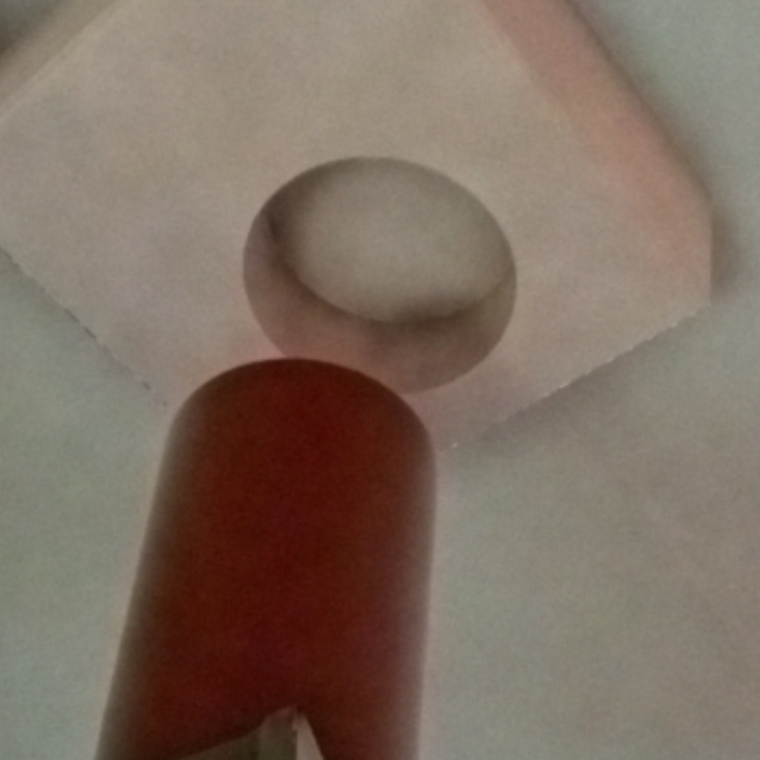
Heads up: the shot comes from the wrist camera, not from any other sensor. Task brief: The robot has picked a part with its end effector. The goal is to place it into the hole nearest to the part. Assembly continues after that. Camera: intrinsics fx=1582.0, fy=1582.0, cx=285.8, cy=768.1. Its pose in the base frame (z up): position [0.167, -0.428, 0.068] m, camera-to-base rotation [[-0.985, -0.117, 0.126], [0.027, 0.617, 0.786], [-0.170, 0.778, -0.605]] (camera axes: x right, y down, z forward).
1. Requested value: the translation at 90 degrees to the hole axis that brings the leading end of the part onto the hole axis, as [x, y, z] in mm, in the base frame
[-4.5, -6.0, 0.0]
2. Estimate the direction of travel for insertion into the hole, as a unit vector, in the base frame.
[0.00, 0.00, -1.00]
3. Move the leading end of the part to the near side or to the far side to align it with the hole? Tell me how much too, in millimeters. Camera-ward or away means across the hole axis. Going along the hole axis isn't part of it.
7 mm to the near side
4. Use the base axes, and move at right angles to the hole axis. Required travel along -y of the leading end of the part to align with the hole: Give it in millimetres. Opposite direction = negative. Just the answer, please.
6
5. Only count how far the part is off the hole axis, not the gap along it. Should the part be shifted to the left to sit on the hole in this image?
No
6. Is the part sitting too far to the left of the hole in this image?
Yes
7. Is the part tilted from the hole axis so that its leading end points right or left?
Left
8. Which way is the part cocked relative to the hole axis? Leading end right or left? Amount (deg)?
3.9° left
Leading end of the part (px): [301, 465]
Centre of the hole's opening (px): [378, 283]
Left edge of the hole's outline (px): [243, 250]
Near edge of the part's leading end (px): [326, 357]
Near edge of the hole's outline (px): [408, 160]
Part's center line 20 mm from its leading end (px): [279, 616]
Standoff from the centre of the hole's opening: 22 mm
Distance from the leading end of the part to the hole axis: 7 mm
